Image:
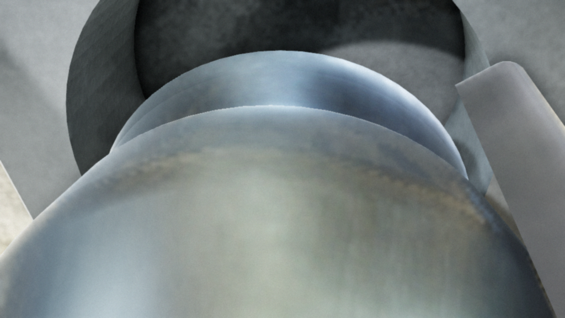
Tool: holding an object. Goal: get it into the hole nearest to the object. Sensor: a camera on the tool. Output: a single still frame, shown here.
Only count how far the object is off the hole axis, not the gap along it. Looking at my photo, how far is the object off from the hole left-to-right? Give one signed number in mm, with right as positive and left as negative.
+2.9 mm
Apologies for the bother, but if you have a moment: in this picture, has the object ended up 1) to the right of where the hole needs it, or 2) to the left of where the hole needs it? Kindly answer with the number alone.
1
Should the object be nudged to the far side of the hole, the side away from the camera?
No
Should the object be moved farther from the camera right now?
No
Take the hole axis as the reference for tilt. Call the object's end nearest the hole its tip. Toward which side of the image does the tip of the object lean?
Left
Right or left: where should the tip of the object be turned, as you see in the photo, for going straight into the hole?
right
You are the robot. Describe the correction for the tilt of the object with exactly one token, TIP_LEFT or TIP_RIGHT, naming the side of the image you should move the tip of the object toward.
TIP_RIGHT
